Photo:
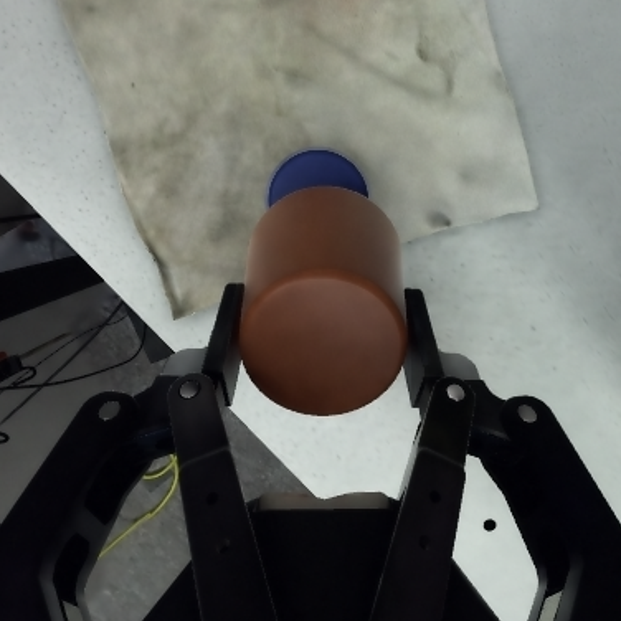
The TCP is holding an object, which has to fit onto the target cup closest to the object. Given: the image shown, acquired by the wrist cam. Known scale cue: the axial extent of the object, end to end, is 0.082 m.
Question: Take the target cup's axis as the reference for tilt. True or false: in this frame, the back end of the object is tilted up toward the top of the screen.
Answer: False

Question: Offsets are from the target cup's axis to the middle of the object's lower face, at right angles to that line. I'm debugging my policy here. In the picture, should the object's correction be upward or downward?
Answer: Upward

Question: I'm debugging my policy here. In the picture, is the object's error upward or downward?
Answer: Downward

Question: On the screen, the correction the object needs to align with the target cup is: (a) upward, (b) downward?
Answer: (a) upward

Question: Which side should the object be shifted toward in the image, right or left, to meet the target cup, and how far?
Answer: Left, 3.2 mm

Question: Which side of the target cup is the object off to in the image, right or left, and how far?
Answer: Right, 3.2 mm

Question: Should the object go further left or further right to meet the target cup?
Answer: left
